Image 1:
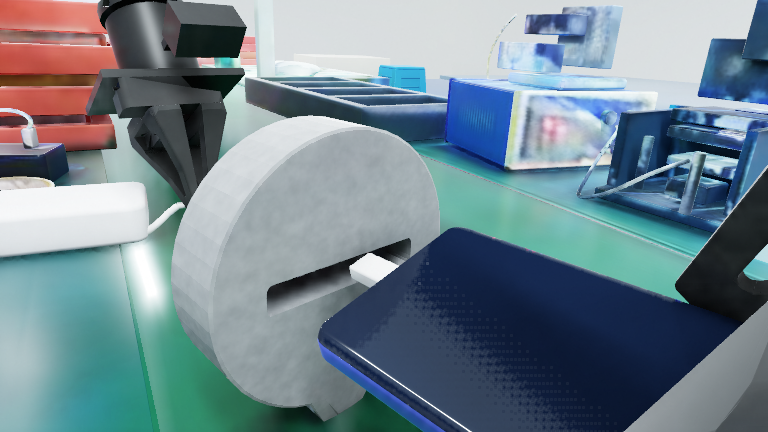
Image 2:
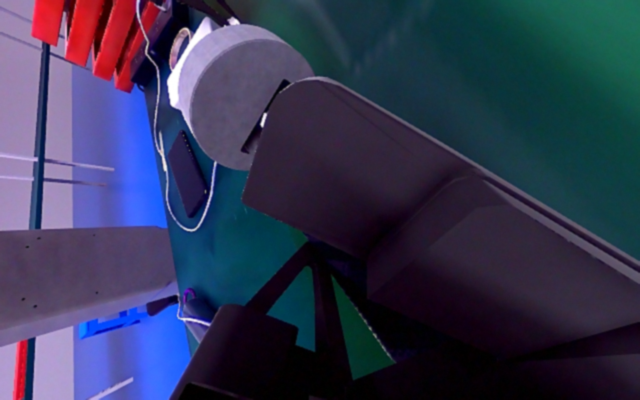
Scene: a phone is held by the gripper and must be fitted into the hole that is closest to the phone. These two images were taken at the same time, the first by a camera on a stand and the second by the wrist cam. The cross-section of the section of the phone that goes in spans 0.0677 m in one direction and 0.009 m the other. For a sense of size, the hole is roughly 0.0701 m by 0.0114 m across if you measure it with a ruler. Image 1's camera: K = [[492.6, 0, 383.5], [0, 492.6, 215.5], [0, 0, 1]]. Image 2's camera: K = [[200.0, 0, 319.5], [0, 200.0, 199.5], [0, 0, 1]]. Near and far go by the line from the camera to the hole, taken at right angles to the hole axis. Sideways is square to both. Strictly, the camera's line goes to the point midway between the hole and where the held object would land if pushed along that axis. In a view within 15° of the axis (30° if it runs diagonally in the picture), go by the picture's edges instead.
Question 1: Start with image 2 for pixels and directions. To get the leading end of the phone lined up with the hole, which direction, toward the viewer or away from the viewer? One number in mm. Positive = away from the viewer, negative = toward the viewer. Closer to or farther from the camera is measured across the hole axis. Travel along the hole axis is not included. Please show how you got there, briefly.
Image 2: leading end at (265, 119), hole at (265, 119)
Image 1: leading end at (360, 264), hole at (347, 272)
Let g be the gap along the axis, d the offset away from image 2's camera, and s the offset to the right in image 2
s ≈ 0.1 mm
In image 2 it looks -0.7 mm out along the axis: 0.64 g + 0.77 d = -0.7
In image 1 it looks -4.7 mm across the axis (down is positive): 0.95 d - 0.31 s = -4.7
Solving: g = 4.8 mm, d = -4.9 mm
So: 4.9
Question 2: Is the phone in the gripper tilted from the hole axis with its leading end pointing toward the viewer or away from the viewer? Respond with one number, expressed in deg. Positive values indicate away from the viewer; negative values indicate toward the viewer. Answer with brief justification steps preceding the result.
Leading end at (265, 119)
10 mm back along its center line: (270, 125)
If it were straight, that would be at (270, 125)
The difference has a component of 0.1 px toward the viewer
At about 1.05 px/mm, that's 0.1 / 1.05 = 0.1 mm
Its tail end leans asin(0.1 / 10) = 1° that way, so its leading end points away from the viewer
So: 1
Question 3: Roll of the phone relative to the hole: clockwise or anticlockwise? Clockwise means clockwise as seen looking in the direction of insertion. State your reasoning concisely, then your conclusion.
Across its leading end, its midline runs from (263, 125) to (267, 112)
Matched to the hole, that would run from (261, 124) to (268, 113)
So it's rolled about 15° anticlockwise
So: Anticlockwise
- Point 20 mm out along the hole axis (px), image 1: (384, 292)
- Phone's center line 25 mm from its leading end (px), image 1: (410, 289)
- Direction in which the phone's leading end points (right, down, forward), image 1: [-0.71, -0.26, 0.66]
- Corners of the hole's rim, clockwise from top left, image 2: (284, 77), (293, 85), (250, 154), (239, 151)
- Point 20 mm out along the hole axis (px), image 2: (277, 133)
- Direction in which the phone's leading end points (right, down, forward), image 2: [-0.57, -0.70, 0.43]
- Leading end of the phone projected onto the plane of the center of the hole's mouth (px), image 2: (262, 115)
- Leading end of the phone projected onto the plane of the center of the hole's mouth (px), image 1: (351, 260)
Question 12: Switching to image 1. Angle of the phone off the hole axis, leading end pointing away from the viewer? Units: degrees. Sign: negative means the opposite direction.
0
